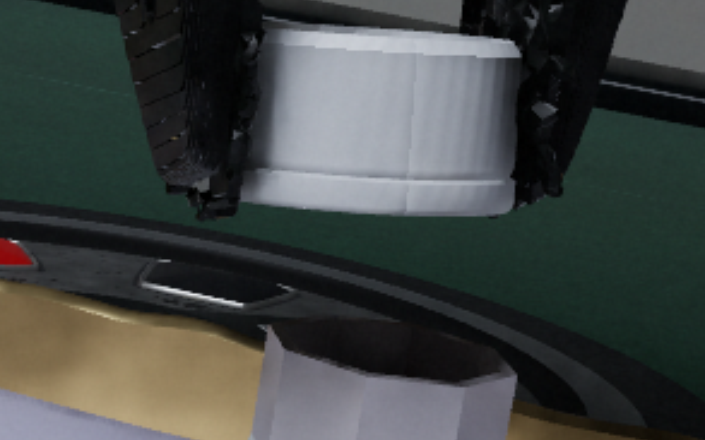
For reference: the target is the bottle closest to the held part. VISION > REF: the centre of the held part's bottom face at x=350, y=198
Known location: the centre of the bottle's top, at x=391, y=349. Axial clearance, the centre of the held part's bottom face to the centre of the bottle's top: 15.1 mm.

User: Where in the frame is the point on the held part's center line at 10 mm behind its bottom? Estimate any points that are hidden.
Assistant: x=358, y=89
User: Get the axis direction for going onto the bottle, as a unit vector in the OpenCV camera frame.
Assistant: [-0.15, 0.94, 0.30]
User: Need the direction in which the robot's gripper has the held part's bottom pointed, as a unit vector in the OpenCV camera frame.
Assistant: [-0.06, 0.98, 0.19]
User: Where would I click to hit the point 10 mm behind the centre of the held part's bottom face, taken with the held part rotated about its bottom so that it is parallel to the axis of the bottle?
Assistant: x=368, y=92
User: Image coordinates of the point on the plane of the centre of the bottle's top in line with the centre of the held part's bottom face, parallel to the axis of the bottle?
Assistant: x=324, y=355
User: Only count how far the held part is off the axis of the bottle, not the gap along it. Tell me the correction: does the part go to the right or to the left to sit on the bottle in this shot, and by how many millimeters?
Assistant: To the right, 6 millimeters
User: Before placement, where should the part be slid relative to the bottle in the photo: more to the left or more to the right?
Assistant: It should be slid more to the right.
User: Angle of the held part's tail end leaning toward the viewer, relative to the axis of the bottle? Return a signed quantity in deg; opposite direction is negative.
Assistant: -6
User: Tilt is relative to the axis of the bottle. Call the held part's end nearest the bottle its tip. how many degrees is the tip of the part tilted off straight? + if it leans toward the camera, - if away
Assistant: +6°
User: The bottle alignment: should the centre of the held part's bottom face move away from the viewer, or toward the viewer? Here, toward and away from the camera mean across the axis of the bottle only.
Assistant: away
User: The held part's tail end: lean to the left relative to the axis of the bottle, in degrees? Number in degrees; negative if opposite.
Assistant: +5
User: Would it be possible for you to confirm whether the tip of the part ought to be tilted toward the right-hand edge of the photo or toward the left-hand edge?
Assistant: It ought to be tilted toward the left-hand edge.
